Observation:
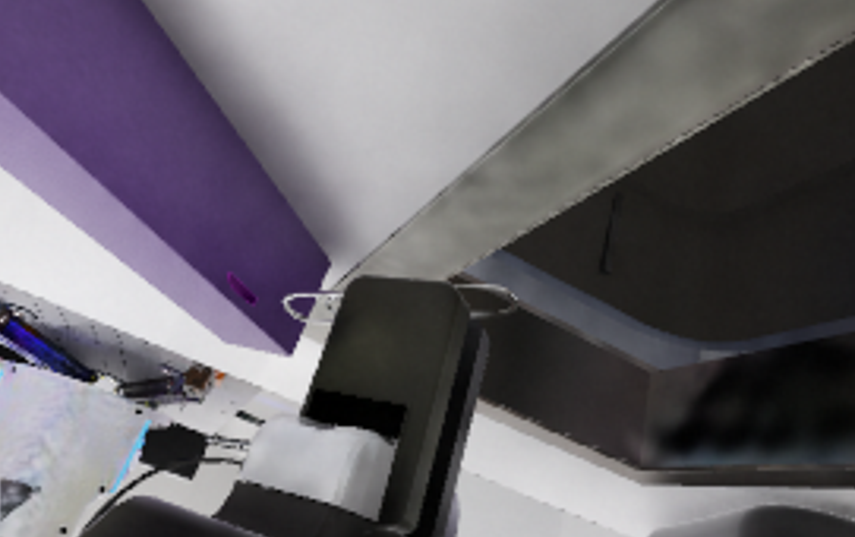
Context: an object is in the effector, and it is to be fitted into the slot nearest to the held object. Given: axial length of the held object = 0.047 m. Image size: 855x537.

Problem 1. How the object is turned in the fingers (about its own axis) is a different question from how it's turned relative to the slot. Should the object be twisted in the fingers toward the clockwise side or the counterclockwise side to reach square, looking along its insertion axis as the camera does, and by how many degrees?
the counterclockwise side, 9.7 degrees
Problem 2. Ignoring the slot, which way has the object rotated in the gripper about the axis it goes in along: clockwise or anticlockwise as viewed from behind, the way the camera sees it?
clockwise
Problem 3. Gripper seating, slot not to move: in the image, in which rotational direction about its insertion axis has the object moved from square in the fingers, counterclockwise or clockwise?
Clockwise
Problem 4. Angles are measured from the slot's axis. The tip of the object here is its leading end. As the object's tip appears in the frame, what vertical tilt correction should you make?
Tip tilted up
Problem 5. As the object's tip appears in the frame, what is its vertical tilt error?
Tip tilted down
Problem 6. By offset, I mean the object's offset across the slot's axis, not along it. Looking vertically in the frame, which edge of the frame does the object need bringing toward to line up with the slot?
The top edge
